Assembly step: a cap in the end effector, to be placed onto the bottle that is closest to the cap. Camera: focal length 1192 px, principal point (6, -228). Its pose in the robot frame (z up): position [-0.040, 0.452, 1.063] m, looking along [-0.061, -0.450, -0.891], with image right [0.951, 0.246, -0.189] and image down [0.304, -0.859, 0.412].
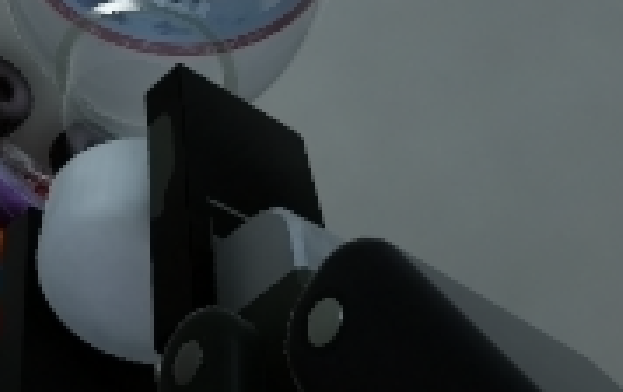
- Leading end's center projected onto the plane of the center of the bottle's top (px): (160, 142)
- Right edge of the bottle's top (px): (217, 136)
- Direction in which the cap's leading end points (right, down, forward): [0.20, -0.39, 0.90]
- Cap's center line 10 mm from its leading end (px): (144, 278)
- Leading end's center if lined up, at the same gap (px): (128, 200)
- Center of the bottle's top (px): (138, 123)
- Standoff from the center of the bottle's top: 15.2 mm
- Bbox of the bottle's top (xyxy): [61, 59, 217, 183]
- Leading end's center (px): (152, 220)
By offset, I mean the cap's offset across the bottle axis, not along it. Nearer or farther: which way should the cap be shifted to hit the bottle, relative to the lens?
Nearer
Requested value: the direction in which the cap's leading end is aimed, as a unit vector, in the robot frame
[0.02, -0.02, -1.00]
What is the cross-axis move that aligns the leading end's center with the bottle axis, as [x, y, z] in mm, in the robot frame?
[-4.0, 2.0, 0.0]
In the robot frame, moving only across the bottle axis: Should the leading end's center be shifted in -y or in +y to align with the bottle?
+y
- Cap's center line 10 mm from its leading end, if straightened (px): (145, 280)
